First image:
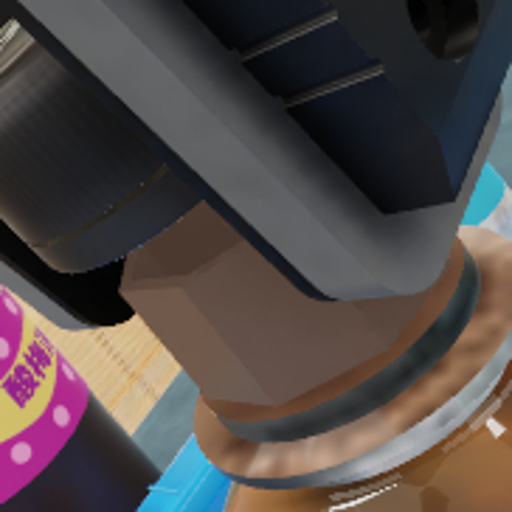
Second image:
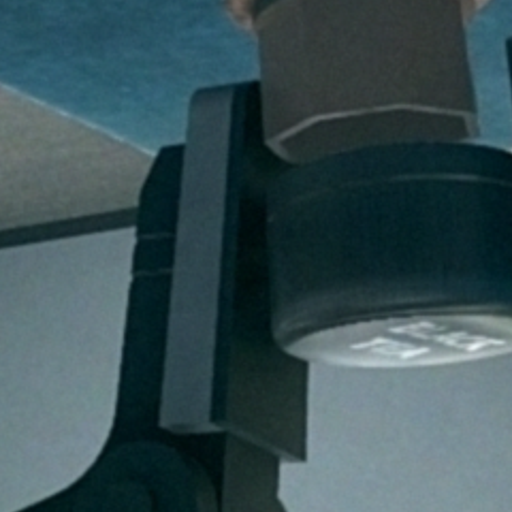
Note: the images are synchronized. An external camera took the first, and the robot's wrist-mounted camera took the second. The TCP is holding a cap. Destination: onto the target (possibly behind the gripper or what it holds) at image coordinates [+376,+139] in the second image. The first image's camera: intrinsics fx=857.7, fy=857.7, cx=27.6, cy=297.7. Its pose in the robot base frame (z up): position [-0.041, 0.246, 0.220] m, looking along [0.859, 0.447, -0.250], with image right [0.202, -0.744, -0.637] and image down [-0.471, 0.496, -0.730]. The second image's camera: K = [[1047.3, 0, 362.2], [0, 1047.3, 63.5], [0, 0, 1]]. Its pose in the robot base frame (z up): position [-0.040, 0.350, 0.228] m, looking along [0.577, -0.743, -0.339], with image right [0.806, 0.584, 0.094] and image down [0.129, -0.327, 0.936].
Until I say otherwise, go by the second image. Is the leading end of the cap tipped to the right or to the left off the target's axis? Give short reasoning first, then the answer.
Leading end at [404, 191]
10 mm back along its center line: [411, 282]
If it were straight, that would be at [414, 283]
The difference has a component of 3.2 px to the left
At about 9.5 px/mm, that's 3.2 / 9.5 = 0.3 mm
Its rear end leans asin(0.3 / 10) = 2° that way, so its leading end points to the right
Answer: Right

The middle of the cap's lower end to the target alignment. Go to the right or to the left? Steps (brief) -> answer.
Leading end at [404, 191], target at [376, 139]
Gap along the axis ≈ 6.2 mm
Pushed straight on, it lands at [398, 136]
Its miss has a component of 22.5 px to the right
Scale that way ≈ 9.01 px/mm
Offset = 22.5 / 9.01 = 2.5 mm
Answer: Left

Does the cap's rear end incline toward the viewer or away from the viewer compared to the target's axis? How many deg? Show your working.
If it were straight, the cap would be seen about 77° from end-on
It's seen about 71° from end-on
Its rear end leans 77 - 71 = 6° toward the viewer, so its leading end points away from the viewer
Answer: Toward, 6°

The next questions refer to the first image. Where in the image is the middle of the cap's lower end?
[174, 144]

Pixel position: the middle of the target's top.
[230, 198]

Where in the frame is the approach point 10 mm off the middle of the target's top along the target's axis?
[160, 106]

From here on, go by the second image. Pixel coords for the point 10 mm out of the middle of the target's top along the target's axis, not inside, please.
[385, 228]

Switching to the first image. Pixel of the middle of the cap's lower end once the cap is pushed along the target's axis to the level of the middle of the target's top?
[216, 198]
